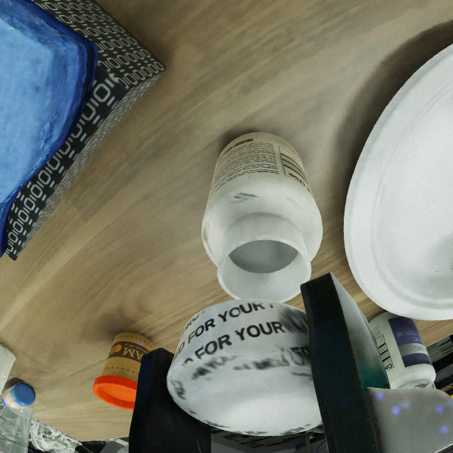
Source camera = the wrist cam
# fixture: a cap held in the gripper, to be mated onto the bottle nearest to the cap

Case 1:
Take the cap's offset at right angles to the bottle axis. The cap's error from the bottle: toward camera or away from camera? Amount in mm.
Toward camera, 2.0 mm.
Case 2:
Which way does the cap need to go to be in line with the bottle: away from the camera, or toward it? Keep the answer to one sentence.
It needs to go away from the camera.
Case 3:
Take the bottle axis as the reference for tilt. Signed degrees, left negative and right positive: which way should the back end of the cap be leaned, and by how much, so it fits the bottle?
+5°
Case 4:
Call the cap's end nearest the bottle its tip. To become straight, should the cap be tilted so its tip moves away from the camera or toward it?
It should be tilted so its tip moves toward the camera.
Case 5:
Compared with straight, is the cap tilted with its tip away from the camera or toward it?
It's tilted with its tip away from the camera.
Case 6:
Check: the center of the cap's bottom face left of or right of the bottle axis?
left
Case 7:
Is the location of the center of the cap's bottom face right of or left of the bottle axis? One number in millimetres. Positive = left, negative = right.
2.5
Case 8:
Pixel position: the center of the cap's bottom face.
(258, 349)
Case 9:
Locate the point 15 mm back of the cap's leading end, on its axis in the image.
(254, 399)
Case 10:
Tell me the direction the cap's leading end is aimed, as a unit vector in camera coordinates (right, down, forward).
[0.06, -0.52, 0.85]
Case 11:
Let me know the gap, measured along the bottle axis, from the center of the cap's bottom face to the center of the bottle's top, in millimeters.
29.9 mm
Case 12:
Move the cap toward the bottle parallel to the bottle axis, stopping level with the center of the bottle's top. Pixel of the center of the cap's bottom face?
(256, 270)
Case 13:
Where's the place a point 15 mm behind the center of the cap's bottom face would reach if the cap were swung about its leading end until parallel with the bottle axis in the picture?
(260, 402)
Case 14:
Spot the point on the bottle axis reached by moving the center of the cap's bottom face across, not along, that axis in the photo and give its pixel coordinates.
(268, 352)
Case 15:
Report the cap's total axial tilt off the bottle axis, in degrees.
7 degrees
